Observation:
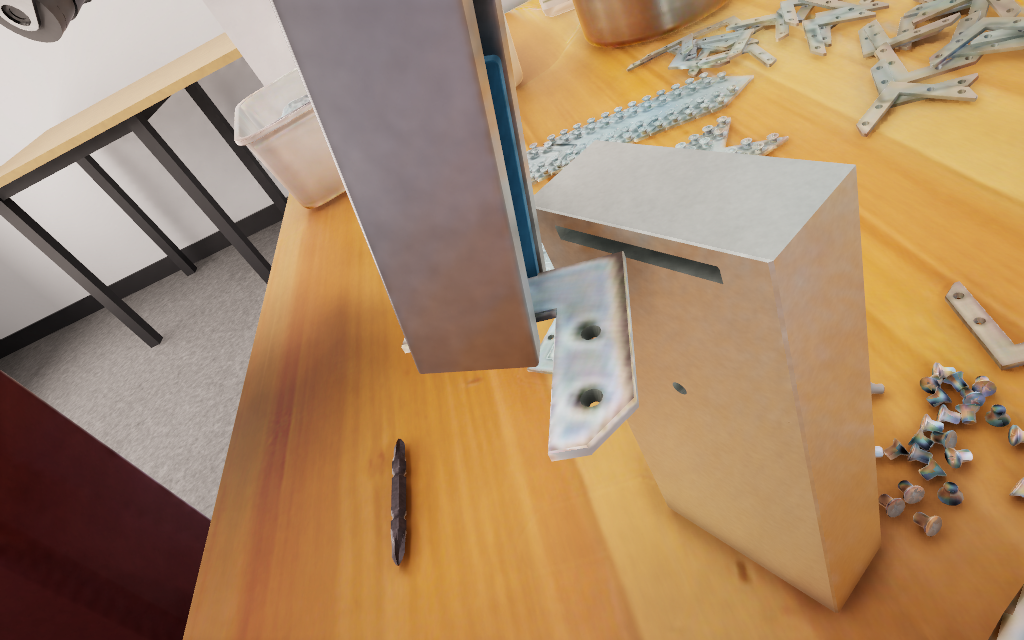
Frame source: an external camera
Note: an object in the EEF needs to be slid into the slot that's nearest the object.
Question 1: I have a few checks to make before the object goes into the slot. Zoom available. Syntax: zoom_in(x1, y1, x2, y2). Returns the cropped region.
zoom_in(300, 20, 790, 510)
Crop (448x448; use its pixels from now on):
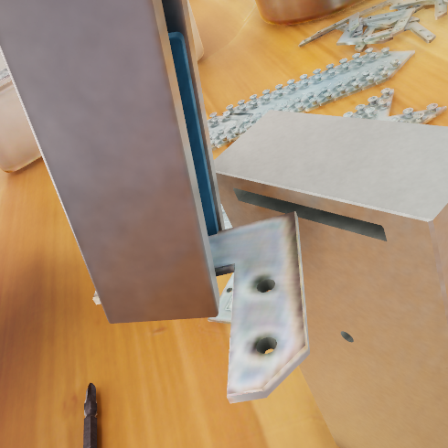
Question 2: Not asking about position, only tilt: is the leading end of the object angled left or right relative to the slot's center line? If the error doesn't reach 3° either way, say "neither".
right
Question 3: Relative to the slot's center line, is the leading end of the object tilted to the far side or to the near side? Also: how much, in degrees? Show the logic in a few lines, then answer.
If it were straight, the object would be seen about 60° from end-on
It's seen about 59° from end-on
Its rear end leans 60 - 59 = 1° to the near side, so its leading end points to the far side
Answer: far side, 1°
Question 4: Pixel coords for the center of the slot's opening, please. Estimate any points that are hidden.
(300, 211)
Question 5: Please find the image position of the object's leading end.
(296, 214)
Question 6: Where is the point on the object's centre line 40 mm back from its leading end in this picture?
(155, 338)
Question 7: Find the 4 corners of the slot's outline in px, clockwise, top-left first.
(232, 187), (383, 225), (387, 241), (238, 200)
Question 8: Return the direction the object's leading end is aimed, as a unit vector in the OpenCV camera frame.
[0.72, -0.61, 0.32]
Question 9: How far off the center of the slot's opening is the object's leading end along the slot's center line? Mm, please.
1.1 mm
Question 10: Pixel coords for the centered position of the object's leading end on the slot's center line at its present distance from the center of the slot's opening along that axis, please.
(297, 214)
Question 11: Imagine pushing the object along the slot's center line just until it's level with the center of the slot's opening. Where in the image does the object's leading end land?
(299, 211)
